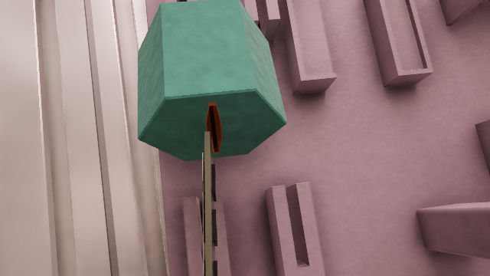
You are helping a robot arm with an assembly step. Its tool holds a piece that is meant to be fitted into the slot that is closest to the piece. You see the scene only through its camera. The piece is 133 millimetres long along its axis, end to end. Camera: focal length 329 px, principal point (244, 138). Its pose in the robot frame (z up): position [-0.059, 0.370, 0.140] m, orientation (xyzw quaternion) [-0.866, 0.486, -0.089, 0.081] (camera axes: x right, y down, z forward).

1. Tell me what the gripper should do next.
Swing the piece's tail end 5° right and 2° toward the camera, pivoting on its leading end. Move the piece 2.3 mm right and 1.6 mm toward the camera. Then push it straight in.
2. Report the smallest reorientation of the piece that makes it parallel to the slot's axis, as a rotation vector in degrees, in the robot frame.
[0, 3, 5]
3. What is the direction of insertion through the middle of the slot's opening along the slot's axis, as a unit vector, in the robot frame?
[0.76, 0.60, -0.25]
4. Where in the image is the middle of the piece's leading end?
(209, 152)
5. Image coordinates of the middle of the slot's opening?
(214, 131)
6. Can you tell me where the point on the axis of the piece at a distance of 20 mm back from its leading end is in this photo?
(210, 212)
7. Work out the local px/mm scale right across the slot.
3.0
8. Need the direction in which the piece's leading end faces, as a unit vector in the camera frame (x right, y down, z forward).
[-0.06, -0.91, 0.42]
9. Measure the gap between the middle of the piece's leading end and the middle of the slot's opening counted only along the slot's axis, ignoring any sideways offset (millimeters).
6.6
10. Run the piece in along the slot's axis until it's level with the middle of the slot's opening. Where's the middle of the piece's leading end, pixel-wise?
(207, 134)
